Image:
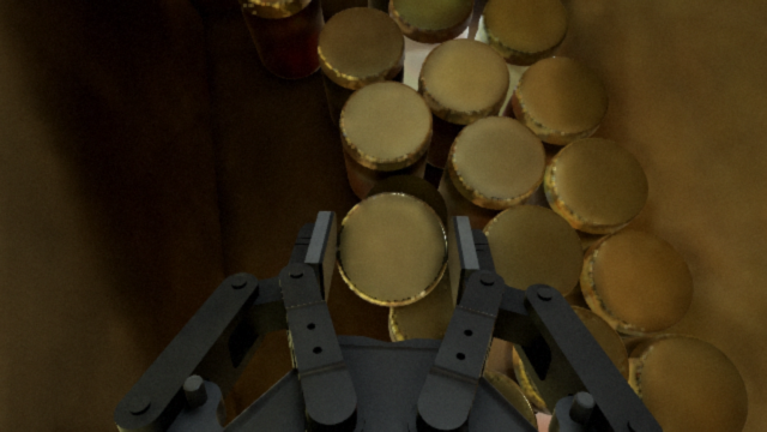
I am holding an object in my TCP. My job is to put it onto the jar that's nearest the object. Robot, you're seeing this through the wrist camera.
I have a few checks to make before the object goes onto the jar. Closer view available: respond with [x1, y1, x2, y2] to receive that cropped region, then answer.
[270, 110, 560, 400]
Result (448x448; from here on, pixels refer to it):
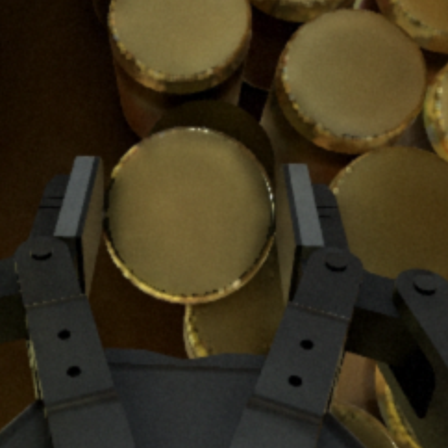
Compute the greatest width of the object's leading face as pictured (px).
174
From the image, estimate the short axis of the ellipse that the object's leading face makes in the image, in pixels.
172
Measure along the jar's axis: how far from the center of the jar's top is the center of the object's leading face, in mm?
14 mm
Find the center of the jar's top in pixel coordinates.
[208, 160]
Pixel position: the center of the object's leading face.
[188, 215]
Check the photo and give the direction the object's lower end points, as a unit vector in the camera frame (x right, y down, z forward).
[0.01, 0.16, 0.99]
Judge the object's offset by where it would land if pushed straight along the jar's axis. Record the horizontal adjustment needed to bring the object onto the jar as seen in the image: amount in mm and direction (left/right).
4 mm right
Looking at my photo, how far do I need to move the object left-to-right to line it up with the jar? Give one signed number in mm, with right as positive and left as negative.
+4 mm
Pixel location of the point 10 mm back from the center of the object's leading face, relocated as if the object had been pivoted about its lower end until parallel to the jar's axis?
[189, 206]
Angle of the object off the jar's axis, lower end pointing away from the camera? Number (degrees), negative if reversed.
+9
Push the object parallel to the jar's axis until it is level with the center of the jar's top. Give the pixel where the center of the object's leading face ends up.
[188, 226]
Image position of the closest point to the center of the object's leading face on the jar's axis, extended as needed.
[210, 146]
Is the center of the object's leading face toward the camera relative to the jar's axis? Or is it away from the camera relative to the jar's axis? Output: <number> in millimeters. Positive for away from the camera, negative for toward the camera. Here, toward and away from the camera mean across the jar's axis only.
-22
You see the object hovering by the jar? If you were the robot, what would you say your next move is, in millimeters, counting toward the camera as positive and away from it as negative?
-22 mm
